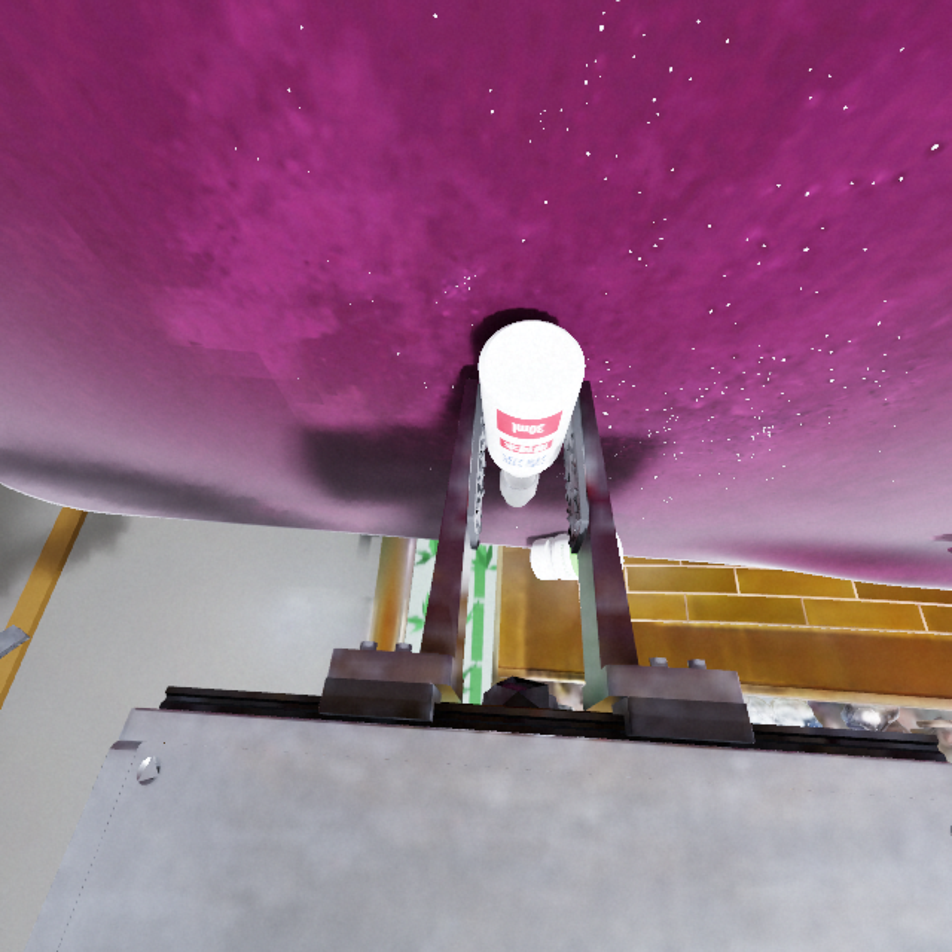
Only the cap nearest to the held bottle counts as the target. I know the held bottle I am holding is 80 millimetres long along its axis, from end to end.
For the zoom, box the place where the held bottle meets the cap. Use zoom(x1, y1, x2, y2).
zoom(420, 390, 570, 540)
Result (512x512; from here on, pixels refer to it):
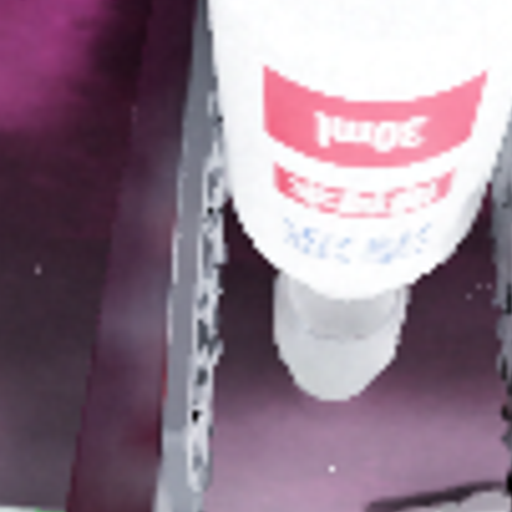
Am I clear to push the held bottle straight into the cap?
No. Swing the held bottle's back end 6.8° away from the viewer, pivoting on its leading end. Shift the held bottle 3 mm away from the viewer. Then slide it straight in.
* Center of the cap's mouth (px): [341, 288]
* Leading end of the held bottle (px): [348, 247]
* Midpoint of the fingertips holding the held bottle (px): [362, 53]
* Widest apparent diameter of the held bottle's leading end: 114 px
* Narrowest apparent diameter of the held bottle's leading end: 106 px
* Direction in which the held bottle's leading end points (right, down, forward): [0.06, 0.31, 0.95]
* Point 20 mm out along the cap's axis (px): [350, 222]
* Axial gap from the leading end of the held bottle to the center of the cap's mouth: 20 mm
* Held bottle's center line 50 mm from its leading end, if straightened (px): [378, 20]
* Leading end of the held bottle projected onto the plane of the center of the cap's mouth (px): [339, 310]
